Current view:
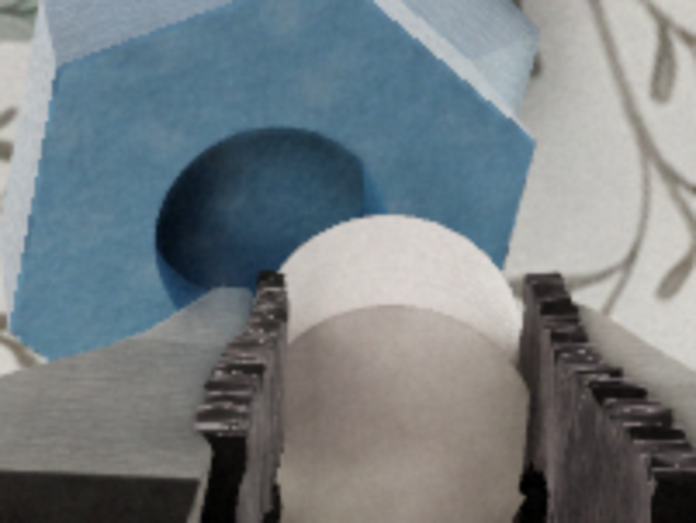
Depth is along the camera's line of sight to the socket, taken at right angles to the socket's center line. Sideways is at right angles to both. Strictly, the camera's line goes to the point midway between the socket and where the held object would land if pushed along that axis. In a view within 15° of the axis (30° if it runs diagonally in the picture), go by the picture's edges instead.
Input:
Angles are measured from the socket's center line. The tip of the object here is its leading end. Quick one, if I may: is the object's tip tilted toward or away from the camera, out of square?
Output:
Away
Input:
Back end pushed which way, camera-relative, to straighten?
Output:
Away from the camera.
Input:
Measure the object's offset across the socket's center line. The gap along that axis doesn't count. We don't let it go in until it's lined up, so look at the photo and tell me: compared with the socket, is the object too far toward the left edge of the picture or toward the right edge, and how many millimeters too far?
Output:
Toward the right edge, 5 mm
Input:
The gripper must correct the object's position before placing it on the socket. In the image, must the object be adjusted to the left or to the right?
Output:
To the left
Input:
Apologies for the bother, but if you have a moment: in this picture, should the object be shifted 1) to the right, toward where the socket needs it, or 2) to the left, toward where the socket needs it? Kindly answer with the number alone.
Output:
2
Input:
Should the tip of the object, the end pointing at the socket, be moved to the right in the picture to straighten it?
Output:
No
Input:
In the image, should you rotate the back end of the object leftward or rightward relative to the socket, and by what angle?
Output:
Rightward, 8.3°
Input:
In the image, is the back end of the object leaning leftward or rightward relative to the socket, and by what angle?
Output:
Leftward, 8.3°
